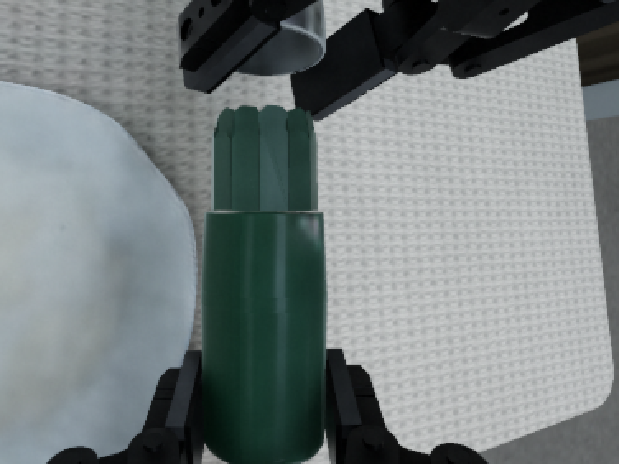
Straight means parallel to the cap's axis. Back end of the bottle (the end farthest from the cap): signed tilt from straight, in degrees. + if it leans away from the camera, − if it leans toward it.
10°
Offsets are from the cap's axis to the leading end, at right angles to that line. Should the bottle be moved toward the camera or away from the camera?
toward the camera
